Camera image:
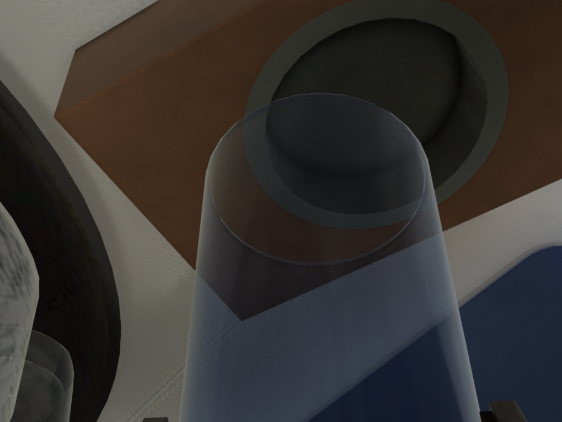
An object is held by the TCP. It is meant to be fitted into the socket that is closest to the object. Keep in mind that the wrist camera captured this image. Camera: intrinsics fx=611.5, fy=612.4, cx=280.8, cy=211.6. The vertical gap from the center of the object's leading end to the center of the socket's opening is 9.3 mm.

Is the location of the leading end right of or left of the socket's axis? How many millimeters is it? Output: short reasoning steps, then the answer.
Leading end at [316, 187], socket at [376, 127]
Gap along the axis ≈ 9.3 mm
Pushed straight in, it lands at [311, 168]
Its miss has a component of 75.0 px left
Scale that way ≈ 3.47 px/mm
Offset = 75.0 / 3.47 = 21.6 mm
Answer: 21.6 mm left
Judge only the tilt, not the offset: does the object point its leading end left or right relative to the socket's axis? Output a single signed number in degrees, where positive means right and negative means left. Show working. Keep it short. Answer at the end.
Leading end at [316, 187]
50 mm back along its center line: [323, 329]
If it were straight, that would be at [353, 323]
The difference has a component of 30.3 px left
At about 4.48 px/mm, that's 30.3 / 4.48 = 6.8 mm
Its tail end leans asin(6.8 / 50) = 8° that way, so its leading end points right
Answer: 8
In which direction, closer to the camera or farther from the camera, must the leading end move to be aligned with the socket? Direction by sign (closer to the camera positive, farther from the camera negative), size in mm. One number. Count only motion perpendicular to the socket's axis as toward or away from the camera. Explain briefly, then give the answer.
Leading end at [316, 187], socket at [376, 127]
Gap along the axis ≈ 9.3 mm
Pushed straight in, it lands at [311, 168]
Its miss has a component of 16.6 px farther from the camera
Scale that way ≈ 2.8 px/mm
Offset = 16.6 / 2.8 = 5.9 mm
Answer: 5.9
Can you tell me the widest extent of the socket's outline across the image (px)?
231
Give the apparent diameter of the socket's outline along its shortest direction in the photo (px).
186
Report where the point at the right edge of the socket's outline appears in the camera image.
[486, 87]
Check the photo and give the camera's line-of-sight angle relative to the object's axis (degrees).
39
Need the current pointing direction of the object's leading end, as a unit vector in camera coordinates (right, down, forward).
[0.01, -0.66, 0.75]
